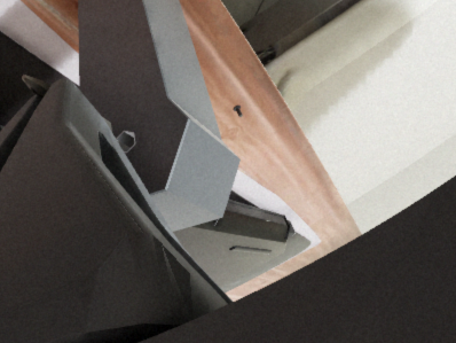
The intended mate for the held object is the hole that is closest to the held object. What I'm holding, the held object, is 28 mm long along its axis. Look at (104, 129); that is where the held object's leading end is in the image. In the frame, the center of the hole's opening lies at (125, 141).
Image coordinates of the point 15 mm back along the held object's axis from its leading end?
(64, 104)

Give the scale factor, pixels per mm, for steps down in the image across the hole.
4.4

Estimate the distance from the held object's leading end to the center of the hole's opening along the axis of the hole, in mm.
5.7

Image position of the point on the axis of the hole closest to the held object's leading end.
(111, 133)

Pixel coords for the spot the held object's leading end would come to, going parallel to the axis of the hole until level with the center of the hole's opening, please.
(117, 137)

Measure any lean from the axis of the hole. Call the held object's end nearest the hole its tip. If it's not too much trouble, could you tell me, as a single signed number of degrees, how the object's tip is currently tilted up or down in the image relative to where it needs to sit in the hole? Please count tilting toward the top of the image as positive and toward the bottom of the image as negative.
-2°

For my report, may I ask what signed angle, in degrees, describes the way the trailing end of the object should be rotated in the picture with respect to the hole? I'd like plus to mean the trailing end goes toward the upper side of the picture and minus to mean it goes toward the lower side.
-2°

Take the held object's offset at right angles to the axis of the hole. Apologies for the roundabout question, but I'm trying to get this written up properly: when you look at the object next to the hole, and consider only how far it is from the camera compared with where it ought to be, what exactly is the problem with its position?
It's too far from the camera

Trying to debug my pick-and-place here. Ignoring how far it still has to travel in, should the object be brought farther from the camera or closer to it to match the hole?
Closer
